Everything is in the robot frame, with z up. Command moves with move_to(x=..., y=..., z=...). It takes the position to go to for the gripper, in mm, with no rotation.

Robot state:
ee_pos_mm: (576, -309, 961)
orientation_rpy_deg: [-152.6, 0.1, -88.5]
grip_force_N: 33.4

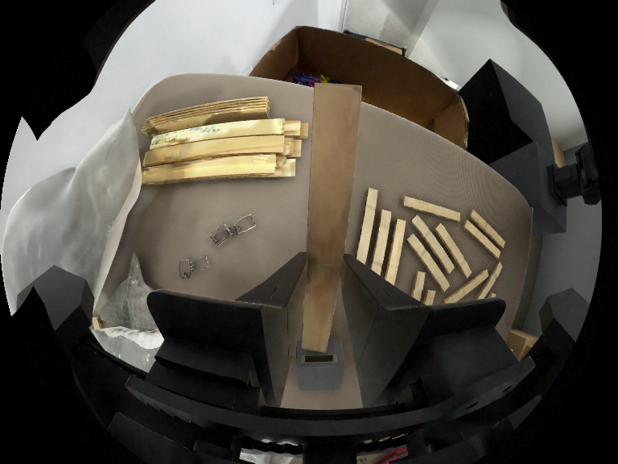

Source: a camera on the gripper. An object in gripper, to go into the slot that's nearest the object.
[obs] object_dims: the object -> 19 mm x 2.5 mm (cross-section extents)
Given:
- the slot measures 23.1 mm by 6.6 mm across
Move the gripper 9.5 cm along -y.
move_to(x=576, y=-404, z=961)
